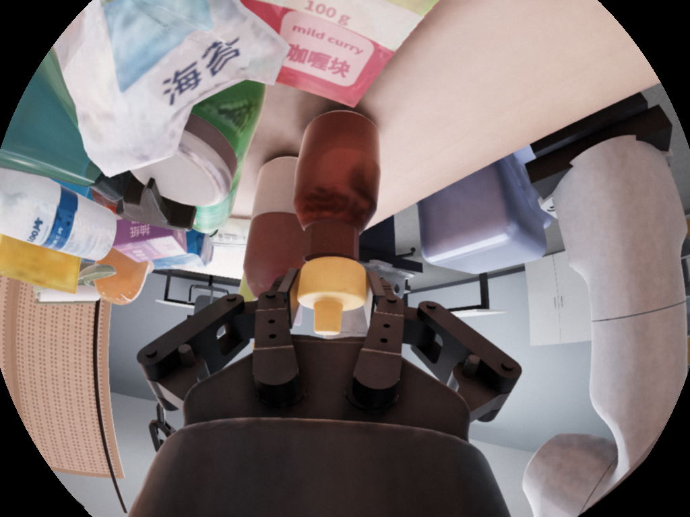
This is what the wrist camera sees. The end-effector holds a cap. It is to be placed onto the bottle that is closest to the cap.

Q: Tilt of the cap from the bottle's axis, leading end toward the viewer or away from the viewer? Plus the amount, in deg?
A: 12° away
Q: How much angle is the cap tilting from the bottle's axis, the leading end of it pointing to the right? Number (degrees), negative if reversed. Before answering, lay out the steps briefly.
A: Leading end at [333, 270]
30 mm back along its center line: [332, 317]
If it were straight, that would be at [331, 318]
The difference has a component of 0.3 px to the right
At about 1.69 px/mm, that's 0.3 / 1.69 = 0.2 mm
Its back end leans asin(0.2 / 30) = 0° that way
So: 0
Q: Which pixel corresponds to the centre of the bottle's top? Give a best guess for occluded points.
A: [330, 260]
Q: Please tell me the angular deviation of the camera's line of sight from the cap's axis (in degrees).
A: 65
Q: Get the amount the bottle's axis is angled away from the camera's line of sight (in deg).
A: 75
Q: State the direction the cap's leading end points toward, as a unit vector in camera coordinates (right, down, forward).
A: [0.01, -0.89, 0.46]
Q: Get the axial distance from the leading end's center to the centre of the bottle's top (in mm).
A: 5.7
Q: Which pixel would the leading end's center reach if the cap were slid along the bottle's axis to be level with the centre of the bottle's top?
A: [333, 261]
